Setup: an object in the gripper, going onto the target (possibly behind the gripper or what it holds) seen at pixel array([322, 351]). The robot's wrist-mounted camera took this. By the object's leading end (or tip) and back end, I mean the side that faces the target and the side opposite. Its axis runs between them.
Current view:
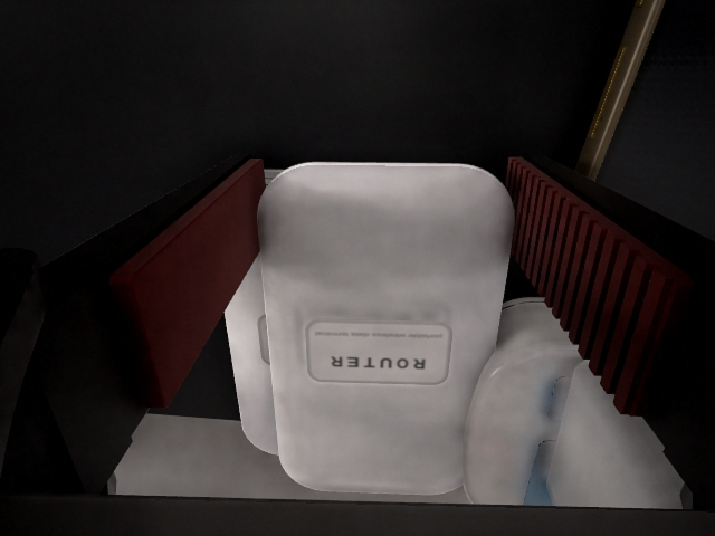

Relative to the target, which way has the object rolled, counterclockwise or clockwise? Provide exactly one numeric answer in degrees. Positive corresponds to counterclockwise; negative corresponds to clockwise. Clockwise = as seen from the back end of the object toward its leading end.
0

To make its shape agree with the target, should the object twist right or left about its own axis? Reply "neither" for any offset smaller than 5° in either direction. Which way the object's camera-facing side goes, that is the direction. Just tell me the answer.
neither

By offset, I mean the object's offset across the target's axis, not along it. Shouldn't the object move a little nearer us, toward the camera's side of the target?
No

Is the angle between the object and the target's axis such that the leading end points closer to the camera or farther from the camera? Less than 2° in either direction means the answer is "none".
Farther

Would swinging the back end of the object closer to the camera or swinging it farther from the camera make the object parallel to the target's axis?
Farther
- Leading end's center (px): (380, 355)
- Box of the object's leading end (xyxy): [251, 160, 523, 494]
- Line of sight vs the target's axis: 39°
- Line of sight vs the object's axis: 36°
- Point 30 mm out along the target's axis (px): (310, 423)
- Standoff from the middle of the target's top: 14.5 mm
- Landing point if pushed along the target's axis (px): (379, 325)
